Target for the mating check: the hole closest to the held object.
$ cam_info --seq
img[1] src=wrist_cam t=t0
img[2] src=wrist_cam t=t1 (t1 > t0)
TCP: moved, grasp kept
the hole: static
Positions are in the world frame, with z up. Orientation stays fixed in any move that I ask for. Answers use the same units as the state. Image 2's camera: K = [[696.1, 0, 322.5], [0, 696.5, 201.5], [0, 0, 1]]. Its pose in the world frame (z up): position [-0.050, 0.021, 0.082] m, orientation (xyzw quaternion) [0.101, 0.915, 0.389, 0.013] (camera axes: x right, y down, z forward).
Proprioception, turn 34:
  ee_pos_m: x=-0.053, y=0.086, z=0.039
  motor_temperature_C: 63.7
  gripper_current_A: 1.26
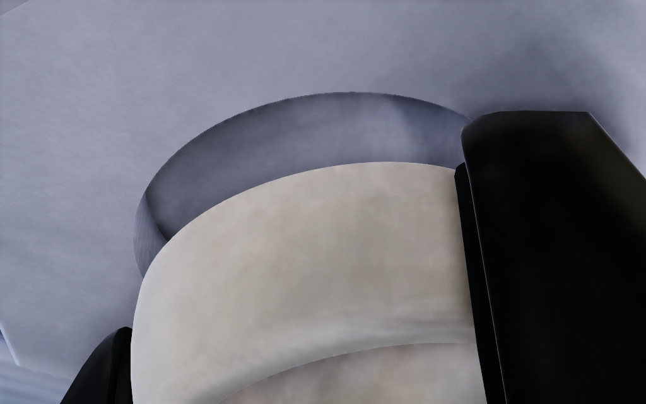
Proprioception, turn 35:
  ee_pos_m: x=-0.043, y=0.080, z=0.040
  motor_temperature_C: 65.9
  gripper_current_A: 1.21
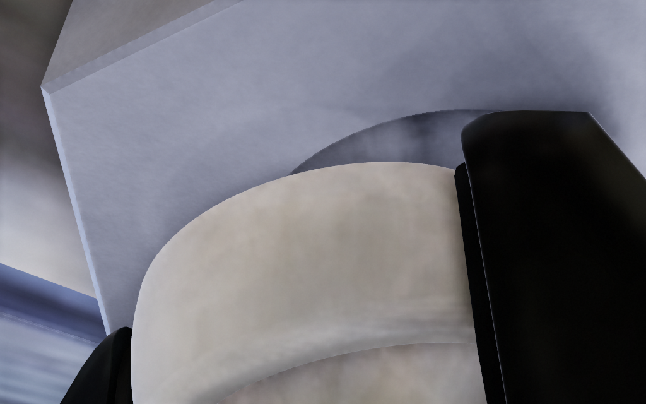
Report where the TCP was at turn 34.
x=-0.053, y=0.086, z=0.039

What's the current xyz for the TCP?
x=-0.043, y=0.080, z=0.040

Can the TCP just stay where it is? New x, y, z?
x=-0.043, y=0.080, z=0.040
